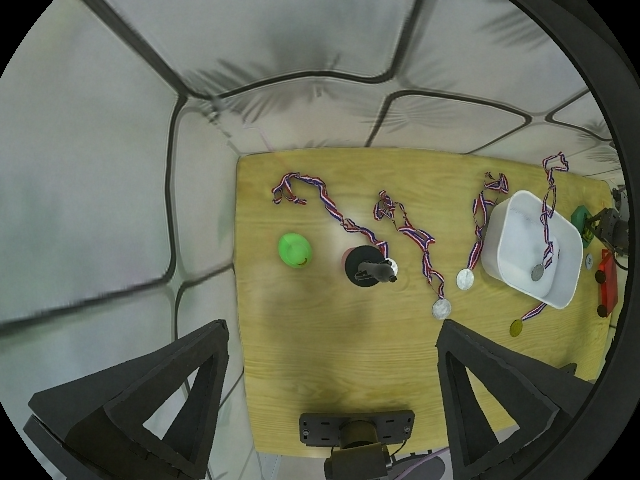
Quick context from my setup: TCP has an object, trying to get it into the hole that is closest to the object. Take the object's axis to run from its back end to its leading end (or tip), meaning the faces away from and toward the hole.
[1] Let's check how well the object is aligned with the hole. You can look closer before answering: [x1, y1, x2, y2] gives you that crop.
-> [540, 170, 640, 270]
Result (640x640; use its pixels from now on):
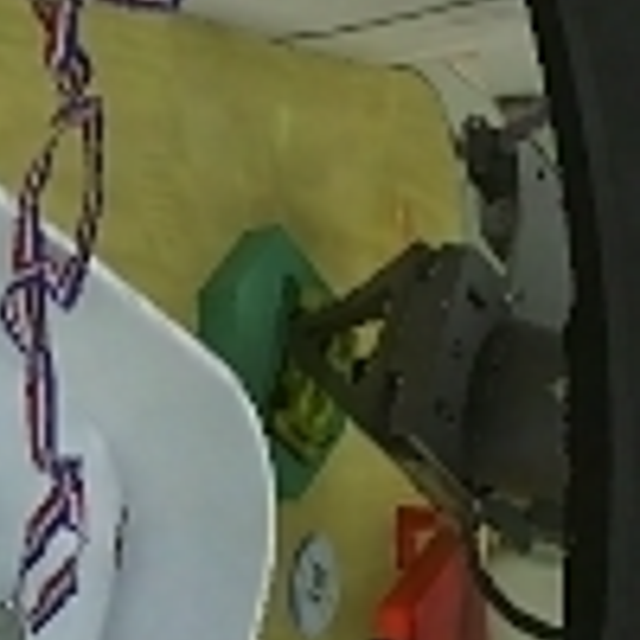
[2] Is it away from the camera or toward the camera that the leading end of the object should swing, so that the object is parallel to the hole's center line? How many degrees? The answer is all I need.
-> toward, 7°
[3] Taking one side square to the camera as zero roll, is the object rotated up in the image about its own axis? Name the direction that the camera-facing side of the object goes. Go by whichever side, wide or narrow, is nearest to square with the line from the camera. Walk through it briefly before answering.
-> Across its leading end, its midline runs from (283, 450) to (316, 305)
Square to the camera, that would run from (299, 456) to (300, 297)
So it's rolled about 24° up in the image
Answer: yes
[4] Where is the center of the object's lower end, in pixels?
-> (300, 376)
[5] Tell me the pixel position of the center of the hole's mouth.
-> (294, 361)
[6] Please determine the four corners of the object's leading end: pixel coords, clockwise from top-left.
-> (293, 284), (337, 325), (304, 468), (260, 430)
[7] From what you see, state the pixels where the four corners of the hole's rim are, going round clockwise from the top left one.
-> (285, 265), (325, 318), (300, 458), (259, 408)
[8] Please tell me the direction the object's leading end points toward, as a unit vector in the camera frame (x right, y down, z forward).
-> [0.18, -0.05, 0.98]
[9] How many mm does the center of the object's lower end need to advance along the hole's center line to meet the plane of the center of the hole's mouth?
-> Can't tell exactly from this far: probably 0 to 15 mm. A closer look would settle it.
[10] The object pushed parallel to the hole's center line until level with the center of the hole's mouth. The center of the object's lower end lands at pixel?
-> (292, 377)
